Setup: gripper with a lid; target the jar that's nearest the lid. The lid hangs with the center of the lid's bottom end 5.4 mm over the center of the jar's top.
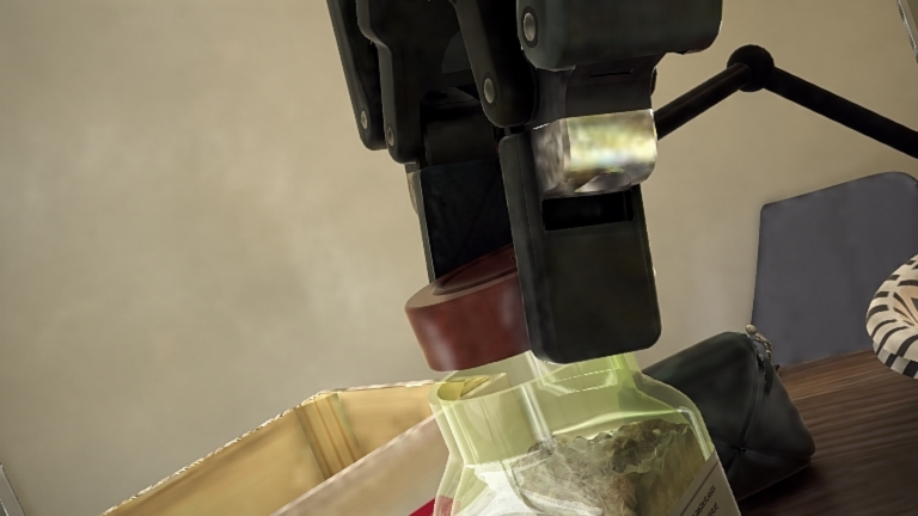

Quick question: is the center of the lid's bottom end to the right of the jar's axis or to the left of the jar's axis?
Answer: right
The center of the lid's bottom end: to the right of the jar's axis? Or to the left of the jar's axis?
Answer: right
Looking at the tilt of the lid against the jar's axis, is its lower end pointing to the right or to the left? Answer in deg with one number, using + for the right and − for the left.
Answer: 1
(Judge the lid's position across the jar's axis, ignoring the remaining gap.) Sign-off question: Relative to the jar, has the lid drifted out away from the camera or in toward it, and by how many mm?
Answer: Out away from the camera, 2 mm
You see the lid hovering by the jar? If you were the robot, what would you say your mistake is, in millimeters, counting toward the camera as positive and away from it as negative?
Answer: -2 mm
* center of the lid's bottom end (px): [541, 318]
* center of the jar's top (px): [523, 358]
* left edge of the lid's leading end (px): [428, 365]
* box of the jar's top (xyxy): [428, 315, 621, 405]
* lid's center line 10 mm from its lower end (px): [520, 269]
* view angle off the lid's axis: 79 deg
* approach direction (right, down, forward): [0.38, 0.92, 0.11]
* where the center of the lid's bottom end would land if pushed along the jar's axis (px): [551, 344]
